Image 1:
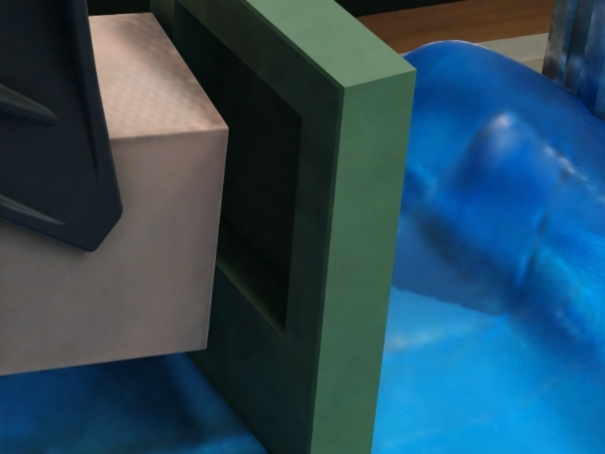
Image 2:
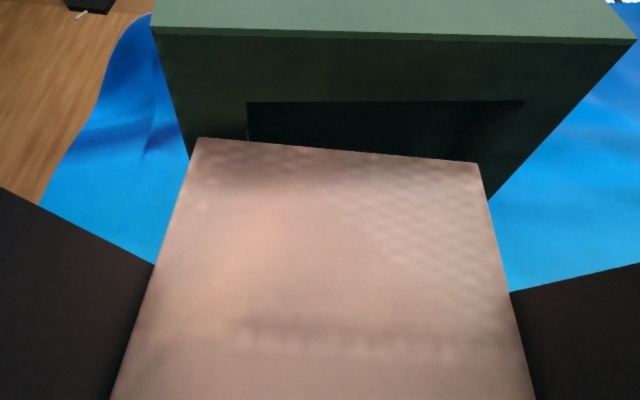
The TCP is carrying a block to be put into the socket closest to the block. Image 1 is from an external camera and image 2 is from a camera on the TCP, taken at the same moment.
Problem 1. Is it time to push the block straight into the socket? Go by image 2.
Not yet. Swing the block's tail end 9° to the right and 6° away from the viewer, pivoting on its leading end. Shift the block 11.5 mm to the right and 4.1 mm toward the viewer. Then guide it straight in.

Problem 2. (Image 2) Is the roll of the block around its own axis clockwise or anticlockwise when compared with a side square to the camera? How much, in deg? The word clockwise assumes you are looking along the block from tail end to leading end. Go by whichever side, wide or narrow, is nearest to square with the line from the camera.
clockwise, 4°

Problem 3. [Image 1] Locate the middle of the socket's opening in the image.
[229, 167]

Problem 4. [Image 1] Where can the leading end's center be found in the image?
[179, 178]

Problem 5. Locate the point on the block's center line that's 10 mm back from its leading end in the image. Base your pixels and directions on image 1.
[139, 181]

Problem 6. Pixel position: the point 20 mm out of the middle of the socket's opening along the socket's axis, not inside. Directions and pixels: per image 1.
[152, 187]

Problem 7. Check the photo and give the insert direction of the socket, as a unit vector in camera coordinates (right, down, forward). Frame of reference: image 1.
[0.86, -0.25, 0.45]

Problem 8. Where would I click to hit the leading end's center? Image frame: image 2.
[325, 224]

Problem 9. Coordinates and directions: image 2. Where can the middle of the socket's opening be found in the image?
[362, 185]

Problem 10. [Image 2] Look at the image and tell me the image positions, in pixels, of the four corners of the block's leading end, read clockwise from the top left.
[196, 134], [478, 161], [402, 279], [229, 264]

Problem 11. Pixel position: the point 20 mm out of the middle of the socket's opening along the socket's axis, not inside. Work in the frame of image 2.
[376, 254]

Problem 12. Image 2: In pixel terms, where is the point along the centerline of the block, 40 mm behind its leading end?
[316, 389]

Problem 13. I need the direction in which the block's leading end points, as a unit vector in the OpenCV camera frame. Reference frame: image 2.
[0.06, -0.81, 0.58]

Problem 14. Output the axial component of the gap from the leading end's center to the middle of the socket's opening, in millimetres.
7.6 mm

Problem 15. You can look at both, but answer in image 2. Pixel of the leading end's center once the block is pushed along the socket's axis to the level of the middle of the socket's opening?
[322, 200]

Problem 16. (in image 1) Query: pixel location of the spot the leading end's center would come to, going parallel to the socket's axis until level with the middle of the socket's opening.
[207, 170]
